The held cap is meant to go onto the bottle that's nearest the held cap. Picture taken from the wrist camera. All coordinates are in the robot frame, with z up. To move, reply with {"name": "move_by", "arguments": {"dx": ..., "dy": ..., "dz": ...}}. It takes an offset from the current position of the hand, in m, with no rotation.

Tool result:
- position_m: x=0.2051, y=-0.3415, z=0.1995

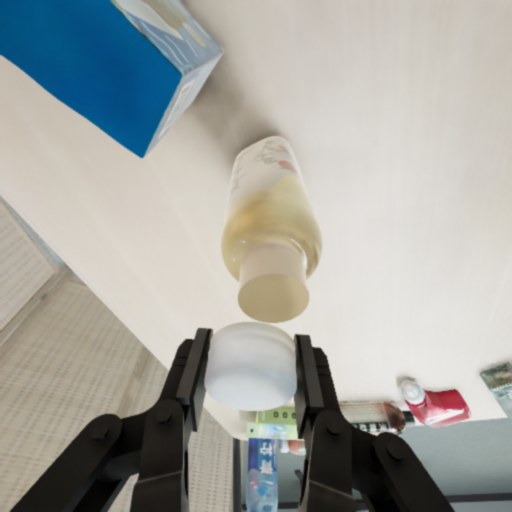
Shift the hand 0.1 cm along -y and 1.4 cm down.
{"name": "move_by", "arguments": {"dx": 0.0000, "dy": -0.0010, "dz": -0.0140}}
